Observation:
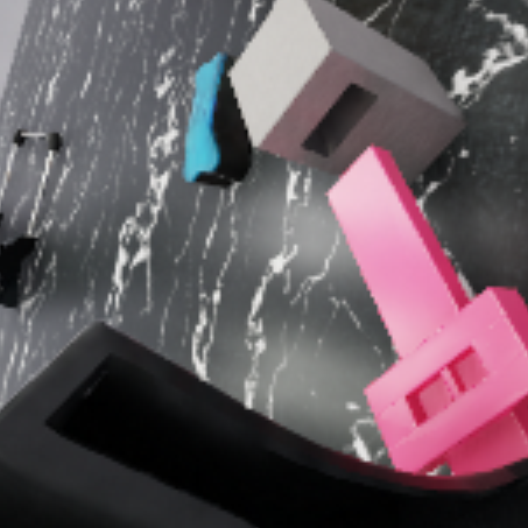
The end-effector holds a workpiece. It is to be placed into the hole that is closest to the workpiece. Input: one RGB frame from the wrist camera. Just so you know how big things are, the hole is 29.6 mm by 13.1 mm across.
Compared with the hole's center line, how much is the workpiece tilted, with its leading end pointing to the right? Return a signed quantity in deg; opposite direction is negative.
0
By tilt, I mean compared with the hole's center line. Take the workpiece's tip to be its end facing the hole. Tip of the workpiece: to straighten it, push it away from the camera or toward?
Away
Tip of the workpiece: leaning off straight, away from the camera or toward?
Toward
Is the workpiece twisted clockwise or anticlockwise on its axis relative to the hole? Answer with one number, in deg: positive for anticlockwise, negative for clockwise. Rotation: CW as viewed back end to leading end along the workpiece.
1
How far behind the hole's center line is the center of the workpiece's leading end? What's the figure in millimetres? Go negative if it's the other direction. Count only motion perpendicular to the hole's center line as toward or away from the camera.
9.4
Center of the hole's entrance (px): x=339, y=121
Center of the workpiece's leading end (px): x=356, y=172
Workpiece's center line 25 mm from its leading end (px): x=385, y=229
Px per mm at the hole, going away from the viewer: 2.2
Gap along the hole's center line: 15.4 mm
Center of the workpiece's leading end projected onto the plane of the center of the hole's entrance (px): x=342, y=142
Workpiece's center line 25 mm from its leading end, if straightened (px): x=383, y=226
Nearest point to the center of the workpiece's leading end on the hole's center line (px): x=354, y=151
